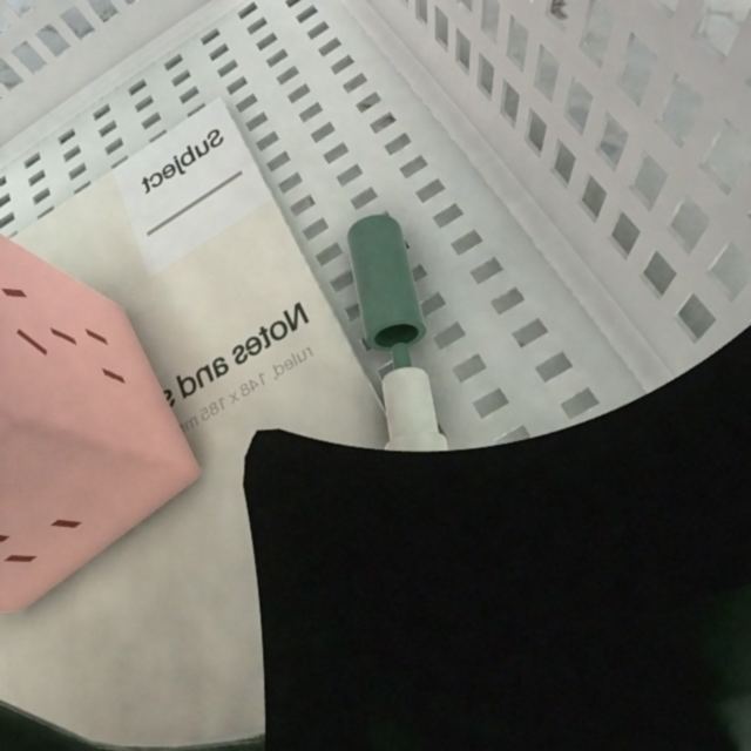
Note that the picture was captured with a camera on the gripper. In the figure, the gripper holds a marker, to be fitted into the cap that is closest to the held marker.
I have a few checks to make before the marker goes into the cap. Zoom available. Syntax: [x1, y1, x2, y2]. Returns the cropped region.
[310, 280, 500, 470]
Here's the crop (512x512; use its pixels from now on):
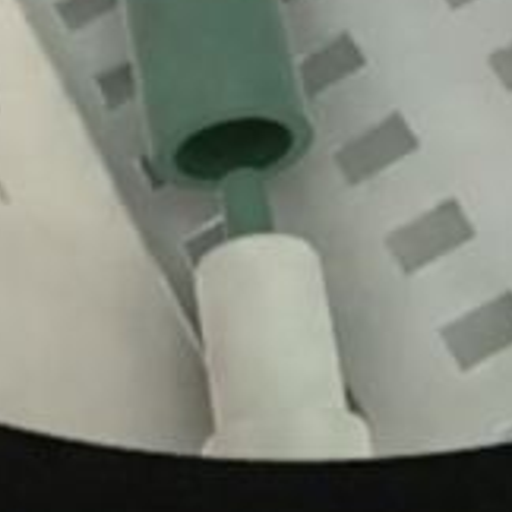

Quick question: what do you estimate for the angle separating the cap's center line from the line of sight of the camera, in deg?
61.7 degrees

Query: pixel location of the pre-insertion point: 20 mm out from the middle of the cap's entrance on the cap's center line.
(282, 371)

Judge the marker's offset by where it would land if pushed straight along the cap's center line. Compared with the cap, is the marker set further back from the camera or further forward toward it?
Further forward

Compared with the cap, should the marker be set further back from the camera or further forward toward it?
Further back

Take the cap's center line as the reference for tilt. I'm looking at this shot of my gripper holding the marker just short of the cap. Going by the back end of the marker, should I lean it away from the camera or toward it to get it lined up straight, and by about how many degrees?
Away from the camera, 3.0°

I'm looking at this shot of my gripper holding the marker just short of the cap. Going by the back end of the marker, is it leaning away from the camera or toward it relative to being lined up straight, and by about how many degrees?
Toward the camera, 3.0°

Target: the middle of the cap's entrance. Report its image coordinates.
(233, 149)

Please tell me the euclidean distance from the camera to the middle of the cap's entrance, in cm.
12.7 cm

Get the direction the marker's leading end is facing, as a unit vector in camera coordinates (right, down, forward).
[-0.12, -0.88, 0.46]

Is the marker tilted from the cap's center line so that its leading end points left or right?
Right

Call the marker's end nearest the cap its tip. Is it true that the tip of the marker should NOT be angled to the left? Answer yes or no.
no

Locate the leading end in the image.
(241, 172)

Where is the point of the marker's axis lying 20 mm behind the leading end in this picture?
(278, 400)

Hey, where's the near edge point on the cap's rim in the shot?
(226, 120)

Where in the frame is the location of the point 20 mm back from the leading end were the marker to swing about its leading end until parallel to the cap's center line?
(291, 402)
